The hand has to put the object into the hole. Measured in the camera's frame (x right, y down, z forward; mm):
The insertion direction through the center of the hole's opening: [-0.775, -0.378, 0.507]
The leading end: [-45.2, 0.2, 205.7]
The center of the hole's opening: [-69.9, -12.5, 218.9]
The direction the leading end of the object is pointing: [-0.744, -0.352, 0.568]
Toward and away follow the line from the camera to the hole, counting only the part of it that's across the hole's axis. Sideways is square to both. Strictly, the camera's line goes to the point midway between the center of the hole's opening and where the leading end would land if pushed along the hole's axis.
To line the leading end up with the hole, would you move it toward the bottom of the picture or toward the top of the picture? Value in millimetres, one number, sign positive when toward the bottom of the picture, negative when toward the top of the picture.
0
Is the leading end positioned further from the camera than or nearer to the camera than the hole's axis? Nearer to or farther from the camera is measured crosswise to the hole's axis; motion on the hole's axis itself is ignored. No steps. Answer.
further
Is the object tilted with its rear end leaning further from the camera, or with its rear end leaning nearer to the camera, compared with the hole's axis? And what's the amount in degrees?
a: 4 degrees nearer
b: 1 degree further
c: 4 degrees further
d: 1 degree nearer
a
